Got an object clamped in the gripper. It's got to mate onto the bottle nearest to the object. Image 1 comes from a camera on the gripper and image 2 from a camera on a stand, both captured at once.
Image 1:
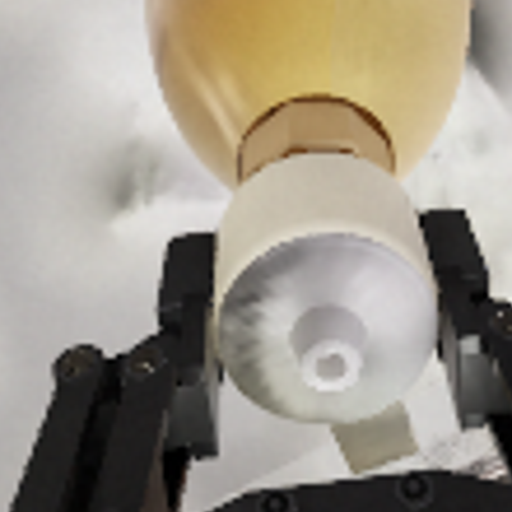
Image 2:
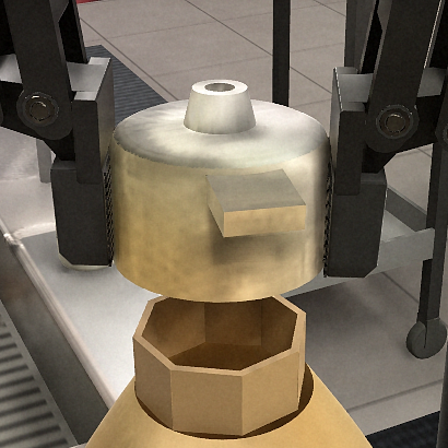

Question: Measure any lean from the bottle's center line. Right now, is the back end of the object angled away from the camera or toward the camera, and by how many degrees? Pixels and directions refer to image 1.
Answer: Toward the camera, 5 degrees
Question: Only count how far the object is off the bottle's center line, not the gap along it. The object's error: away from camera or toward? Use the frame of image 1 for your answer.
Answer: Toward the camera.
